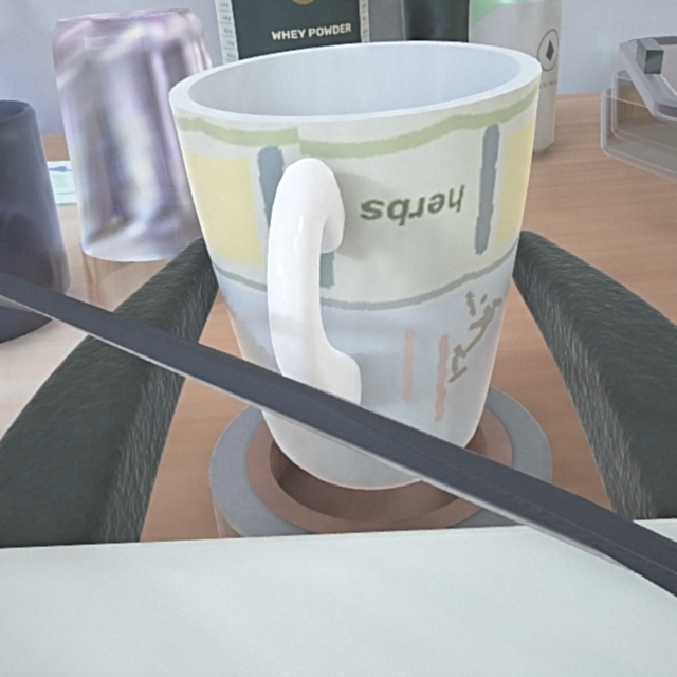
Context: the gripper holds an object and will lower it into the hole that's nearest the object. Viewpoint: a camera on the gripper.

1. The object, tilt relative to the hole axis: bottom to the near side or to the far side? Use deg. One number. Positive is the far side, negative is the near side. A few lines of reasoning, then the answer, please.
If it were straight, the object would be seen about 55° from end-on
It's seen about 52° from end-on
Its back end leans 55 - 52 = 3° to the near side, so its bottom points to the far side
So: 3
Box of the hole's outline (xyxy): [269, 388, 487, 521]
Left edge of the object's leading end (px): (284, 433)
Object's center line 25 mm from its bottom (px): (369, 346)
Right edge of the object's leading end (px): (466, 423)
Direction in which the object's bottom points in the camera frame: [0.08, 0.86, 0.51]
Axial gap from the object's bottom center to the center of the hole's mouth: 5.8 mm
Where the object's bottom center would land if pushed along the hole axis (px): (375, 446)
